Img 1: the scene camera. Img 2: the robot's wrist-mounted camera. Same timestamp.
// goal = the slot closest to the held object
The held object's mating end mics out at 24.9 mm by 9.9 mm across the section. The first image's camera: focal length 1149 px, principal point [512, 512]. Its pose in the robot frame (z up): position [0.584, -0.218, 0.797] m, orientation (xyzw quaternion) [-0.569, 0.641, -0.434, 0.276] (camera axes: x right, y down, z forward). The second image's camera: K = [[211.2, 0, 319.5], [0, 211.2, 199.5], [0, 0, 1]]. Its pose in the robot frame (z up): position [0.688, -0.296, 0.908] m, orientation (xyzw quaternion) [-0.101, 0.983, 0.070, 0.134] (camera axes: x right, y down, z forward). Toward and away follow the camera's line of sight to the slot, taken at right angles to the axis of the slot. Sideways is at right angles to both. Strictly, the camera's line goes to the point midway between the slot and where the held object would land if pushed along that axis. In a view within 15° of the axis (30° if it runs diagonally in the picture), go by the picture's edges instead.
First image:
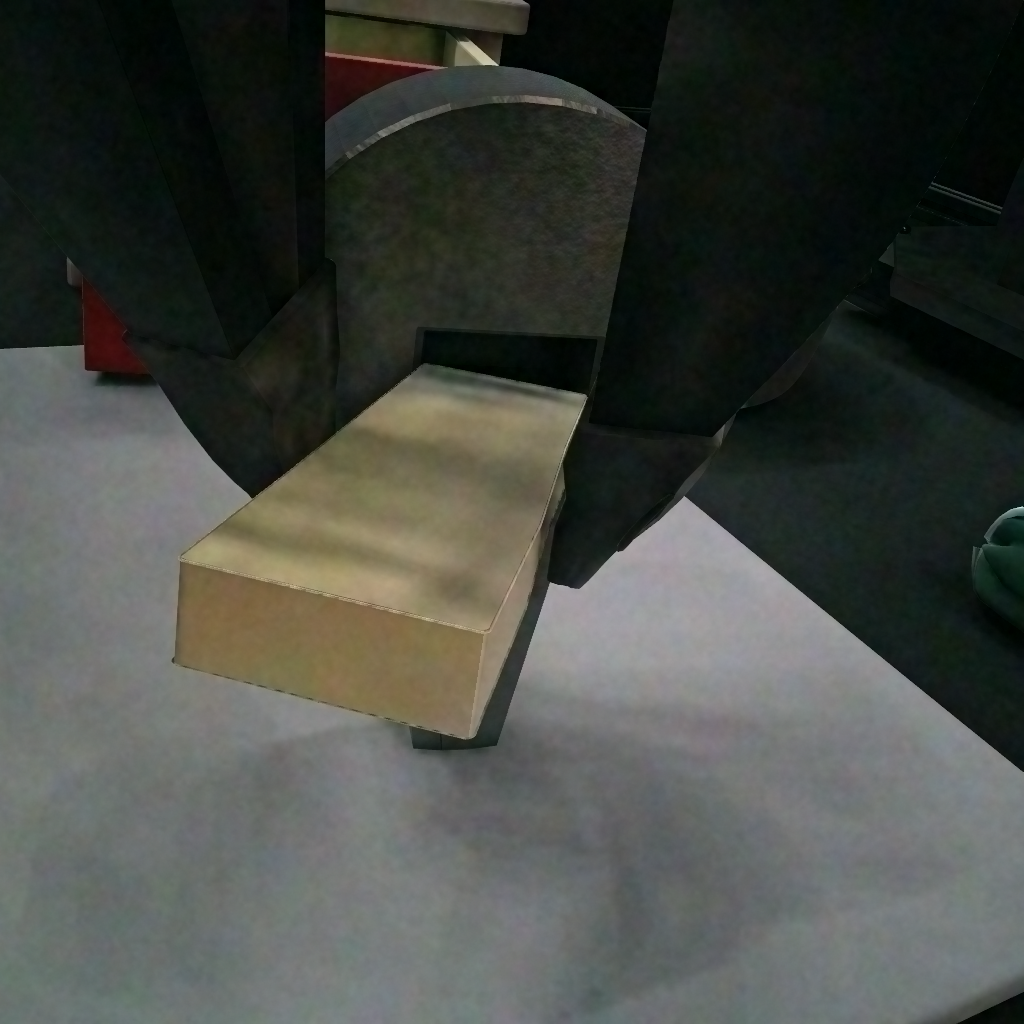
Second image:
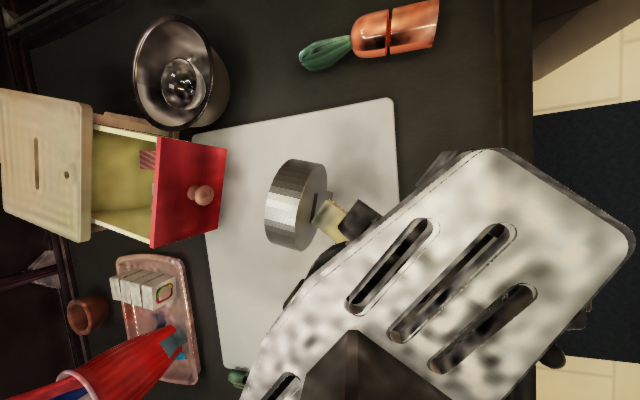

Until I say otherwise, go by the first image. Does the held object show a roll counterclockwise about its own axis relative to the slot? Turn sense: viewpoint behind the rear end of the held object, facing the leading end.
No
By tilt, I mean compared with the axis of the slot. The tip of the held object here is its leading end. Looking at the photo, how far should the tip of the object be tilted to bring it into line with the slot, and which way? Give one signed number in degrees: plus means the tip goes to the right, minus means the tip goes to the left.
-15.4°
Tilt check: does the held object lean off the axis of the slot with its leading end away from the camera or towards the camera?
Away
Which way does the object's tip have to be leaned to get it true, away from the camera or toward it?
Toward
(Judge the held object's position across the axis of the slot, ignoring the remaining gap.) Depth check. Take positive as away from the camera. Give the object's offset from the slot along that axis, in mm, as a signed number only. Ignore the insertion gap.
+2.9
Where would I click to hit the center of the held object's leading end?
[499, 410]
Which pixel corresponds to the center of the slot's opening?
[507, 370]
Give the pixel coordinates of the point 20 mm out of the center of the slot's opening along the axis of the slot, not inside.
[537, 428]
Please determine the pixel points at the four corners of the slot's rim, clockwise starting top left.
[423, 330], [597, 339], [585, 407], [416, 401]
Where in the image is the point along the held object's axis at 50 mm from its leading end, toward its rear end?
[410, 528]
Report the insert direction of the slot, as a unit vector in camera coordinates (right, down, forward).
[-0.20, -0.49, 0.85]
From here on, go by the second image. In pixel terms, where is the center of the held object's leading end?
[320, 210]
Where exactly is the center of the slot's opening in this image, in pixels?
[313, 208]
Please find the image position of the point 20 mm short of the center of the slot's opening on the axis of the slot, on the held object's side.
[335, 213]
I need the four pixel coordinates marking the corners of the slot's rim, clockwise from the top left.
[314, 194], [318, 192], [313, 220], [309, 223]
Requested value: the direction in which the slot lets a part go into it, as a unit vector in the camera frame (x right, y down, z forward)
[-0.94, -0.22, 0.25]
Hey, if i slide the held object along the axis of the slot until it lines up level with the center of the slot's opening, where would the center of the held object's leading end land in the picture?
[315, 209]
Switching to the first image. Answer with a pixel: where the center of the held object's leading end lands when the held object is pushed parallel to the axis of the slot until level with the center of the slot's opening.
[493, 396]
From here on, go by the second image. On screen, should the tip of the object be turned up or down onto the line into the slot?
down
